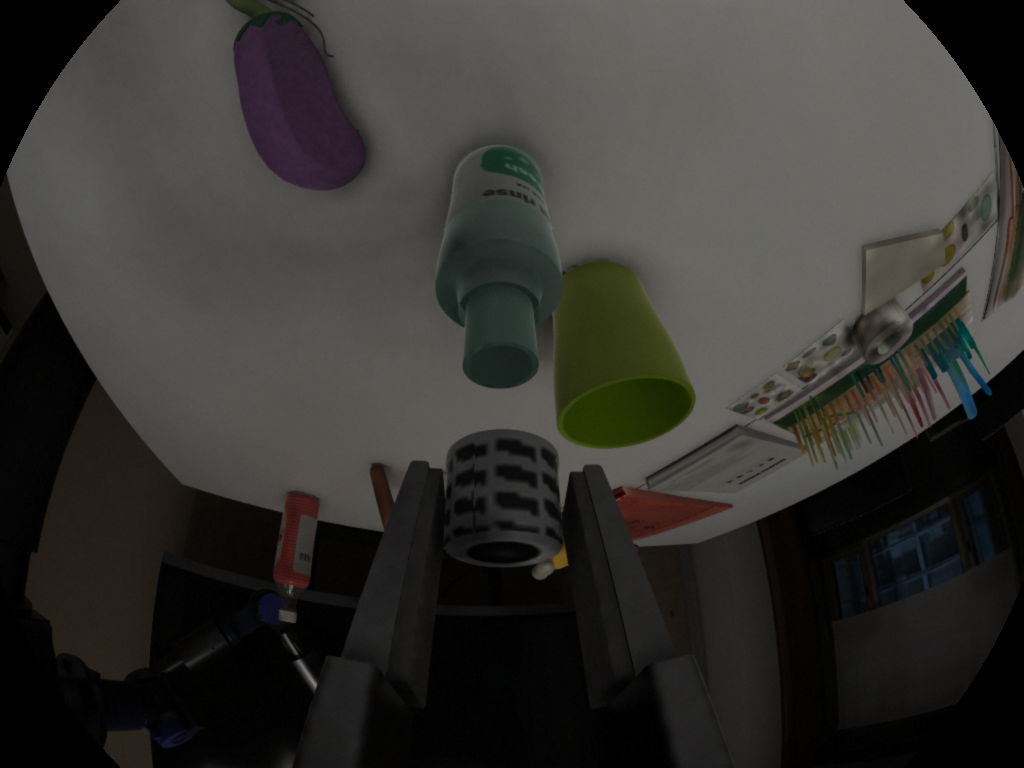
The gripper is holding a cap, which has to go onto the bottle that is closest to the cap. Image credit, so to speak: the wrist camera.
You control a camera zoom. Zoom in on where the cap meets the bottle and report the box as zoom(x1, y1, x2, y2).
zoom(290, 240, 660, 610)
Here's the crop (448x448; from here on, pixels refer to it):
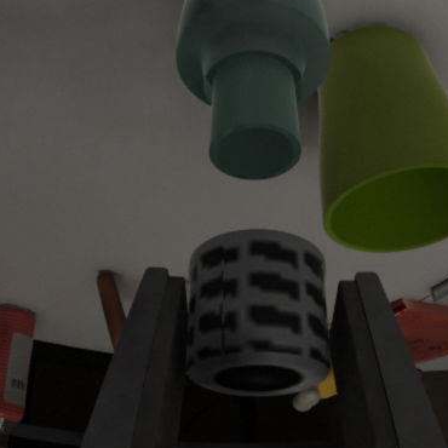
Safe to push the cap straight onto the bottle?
Not yet. Swing the cap's back end 8 degrees farther from the camera, pivoting on its leading end. Move the cap 6.8 mm closer to the camera. Then guide it straight on.
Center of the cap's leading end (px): [257, 269]
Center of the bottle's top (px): [255, 153]
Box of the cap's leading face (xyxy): [189, 228, 325, 300]
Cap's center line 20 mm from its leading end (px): [258, 362]
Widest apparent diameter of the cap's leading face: 136 px
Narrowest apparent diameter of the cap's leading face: 72 px
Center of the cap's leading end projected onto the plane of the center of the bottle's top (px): [255, 172]
